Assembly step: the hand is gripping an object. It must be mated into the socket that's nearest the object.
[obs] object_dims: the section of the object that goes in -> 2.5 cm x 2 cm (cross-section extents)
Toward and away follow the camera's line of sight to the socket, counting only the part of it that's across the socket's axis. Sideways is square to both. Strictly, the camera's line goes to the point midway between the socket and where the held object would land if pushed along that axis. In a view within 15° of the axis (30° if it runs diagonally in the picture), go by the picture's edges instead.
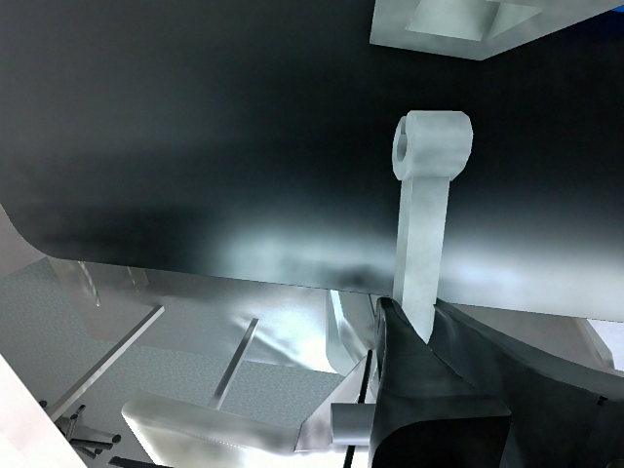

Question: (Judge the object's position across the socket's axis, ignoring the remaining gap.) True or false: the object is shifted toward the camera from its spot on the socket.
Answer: False
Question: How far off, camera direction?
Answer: 20 mm too far from the camera.
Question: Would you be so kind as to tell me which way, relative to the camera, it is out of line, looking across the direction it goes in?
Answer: Away from the camera
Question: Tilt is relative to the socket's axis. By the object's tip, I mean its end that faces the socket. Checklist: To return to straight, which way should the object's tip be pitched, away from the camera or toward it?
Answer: The tip should be pitched 12° toward the camera.
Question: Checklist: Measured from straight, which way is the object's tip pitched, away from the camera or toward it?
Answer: The tip is pitched 12° away from the camera.
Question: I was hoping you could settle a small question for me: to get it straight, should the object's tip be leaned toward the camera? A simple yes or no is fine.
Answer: Yes
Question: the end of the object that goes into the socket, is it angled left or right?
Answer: left
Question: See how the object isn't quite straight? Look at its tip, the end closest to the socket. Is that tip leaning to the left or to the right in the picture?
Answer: Left
